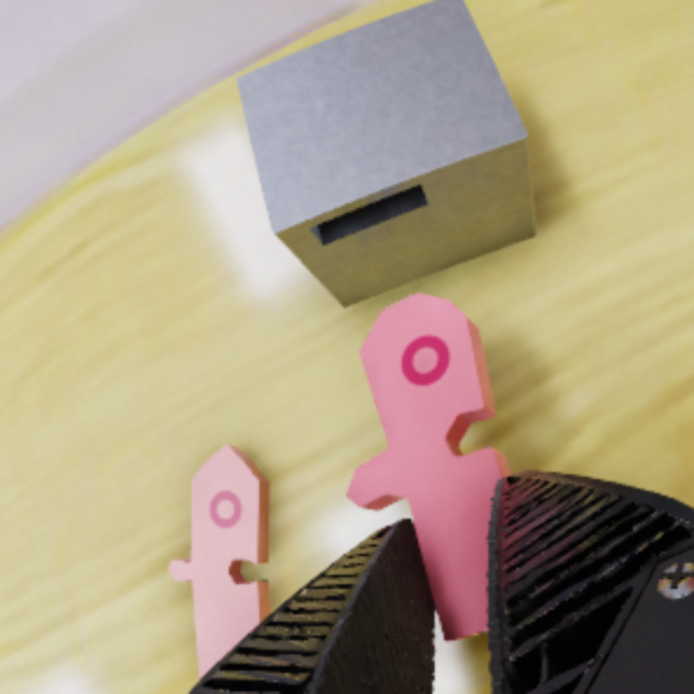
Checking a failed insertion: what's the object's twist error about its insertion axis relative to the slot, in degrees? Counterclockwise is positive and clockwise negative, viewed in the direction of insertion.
11°

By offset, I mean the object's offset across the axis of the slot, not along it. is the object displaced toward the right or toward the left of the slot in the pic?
toward the right

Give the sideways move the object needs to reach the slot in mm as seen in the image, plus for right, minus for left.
-2 mm

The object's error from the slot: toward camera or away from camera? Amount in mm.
Toward camera, 2 mm.

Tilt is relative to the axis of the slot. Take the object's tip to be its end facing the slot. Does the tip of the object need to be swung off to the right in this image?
No.

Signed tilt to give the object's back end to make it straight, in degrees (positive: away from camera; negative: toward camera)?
+8°

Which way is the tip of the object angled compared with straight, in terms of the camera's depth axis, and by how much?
Away from the camera, 8°

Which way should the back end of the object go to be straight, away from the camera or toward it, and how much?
Away from the camera, 8 degrees.
